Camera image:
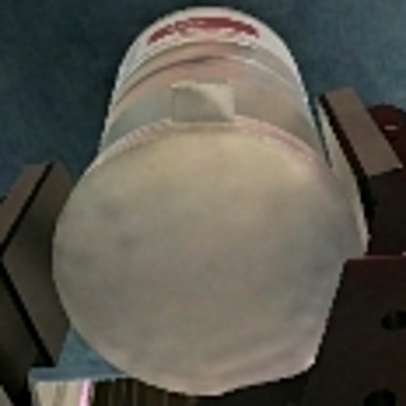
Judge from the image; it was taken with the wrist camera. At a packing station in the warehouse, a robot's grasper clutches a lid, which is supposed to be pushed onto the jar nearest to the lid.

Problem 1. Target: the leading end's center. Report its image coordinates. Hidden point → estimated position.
[210, 251]

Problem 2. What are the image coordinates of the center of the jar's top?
[211, 180]

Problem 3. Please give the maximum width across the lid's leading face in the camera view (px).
291

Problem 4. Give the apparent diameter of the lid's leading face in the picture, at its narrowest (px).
252

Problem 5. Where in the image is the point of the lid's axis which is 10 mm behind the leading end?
[208, 277]

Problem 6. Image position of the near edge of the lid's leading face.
[208, 111]

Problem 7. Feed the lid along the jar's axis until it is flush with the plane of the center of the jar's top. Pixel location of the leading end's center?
[208, 177]

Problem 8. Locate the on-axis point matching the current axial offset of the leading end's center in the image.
[213, 254]

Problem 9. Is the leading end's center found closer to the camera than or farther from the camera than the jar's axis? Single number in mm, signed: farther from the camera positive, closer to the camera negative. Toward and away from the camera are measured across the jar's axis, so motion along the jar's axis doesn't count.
-0.9

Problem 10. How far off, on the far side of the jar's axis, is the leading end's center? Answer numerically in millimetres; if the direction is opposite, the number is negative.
-0.9

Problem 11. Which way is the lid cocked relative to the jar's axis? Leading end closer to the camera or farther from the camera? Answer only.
Farther

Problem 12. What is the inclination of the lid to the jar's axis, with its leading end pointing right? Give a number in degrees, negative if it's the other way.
3

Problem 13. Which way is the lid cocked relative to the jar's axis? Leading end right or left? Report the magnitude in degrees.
3 degrees right

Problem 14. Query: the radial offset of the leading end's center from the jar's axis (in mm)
1.0
